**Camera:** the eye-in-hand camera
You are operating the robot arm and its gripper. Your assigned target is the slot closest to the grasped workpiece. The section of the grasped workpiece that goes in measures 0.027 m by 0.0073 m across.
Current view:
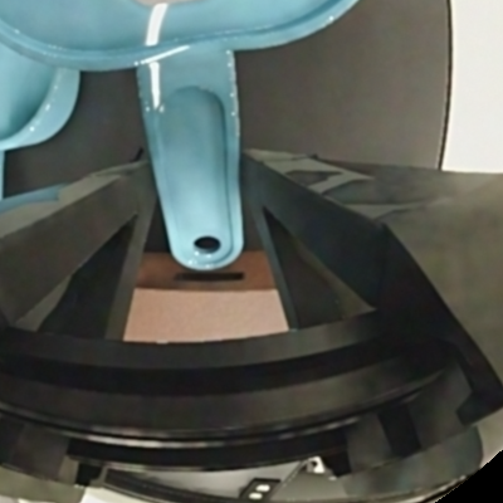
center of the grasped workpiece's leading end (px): (208, 263)
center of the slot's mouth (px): (209, 277)
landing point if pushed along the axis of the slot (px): (209, 278)
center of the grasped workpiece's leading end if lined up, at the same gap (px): (208, 262)
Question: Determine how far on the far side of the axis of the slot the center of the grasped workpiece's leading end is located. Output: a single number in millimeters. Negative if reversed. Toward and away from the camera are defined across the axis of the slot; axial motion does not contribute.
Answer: -1.7
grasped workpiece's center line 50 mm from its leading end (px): (198, 164)
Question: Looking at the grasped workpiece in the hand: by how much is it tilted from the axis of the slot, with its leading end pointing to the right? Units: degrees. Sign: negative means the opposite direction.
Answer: 0.8
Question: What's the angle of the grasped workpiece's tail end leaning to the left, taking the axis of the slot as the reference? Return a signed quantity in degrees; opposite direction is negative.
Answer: 0.8
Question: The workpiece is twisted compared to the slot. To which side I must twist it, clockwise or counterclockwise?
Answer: Clockwise
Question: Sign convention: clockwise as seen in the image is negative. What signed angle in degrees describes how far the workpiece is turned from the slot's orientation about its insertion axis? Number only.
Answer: 8.5
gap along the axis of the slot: 7.0 mm
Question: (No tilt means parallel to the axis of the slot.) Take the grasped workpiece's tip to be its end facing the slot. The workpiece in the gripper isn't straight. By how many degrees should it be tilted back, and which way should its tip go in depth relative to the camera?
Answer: 28.8°, tip toward the camera
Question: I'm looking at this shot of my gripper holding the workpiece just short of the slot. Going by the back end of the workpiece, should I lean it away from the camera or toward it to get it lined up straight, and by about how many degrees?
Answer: Away from the camera, 28.8°
